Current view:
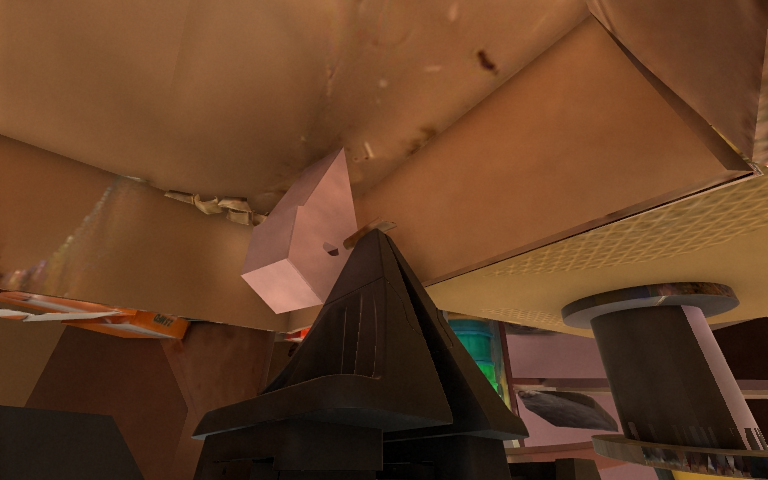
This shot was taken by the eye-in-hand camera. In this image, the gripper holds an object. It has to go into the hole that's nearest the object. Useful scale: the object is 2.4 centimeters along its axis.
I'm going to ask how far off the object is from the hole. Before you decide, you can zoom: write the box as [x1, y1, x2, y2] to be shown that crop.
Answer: [290, 170, 400, 280]
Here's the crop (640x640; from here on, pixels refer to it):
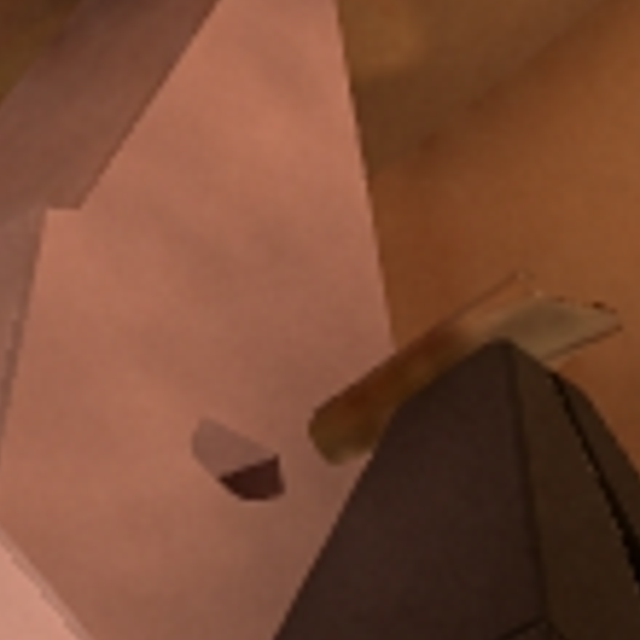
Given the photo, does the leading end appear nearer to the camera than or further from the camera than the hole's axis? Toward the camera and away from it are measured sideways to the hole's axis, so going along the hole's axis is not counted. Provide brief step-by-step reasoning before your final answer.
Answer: Leading end at [317, 441], hole at [238, 465]
Gap along the axis ≈ 1.5 mm
Pushed straight in, it lands at [302, 446]
Its miss has a component of 67.3 px further from the camera
Scale that way ≈ 9.44 px/mm
Offset = 67.3 / 9.44 = 7.1 mm
Final answer: further
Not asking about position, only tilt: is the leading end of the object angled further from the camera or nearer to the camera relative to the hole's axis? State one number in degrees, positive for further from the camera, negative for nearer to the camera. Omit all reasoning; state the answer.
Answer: -19
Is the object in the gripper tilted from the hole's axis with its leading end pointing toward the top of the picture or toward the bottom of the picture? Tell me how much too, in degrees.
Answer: 7 degrees down
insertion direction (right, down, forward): [-0.80, 0.27, 0.54]
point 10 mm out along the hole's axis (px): [344, 427]
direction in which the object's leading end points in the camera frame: [-0.87, 0.43, 0.23]
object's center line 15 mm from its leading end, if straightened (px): [479, 384]
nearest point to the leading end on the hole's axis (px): [252, 459]
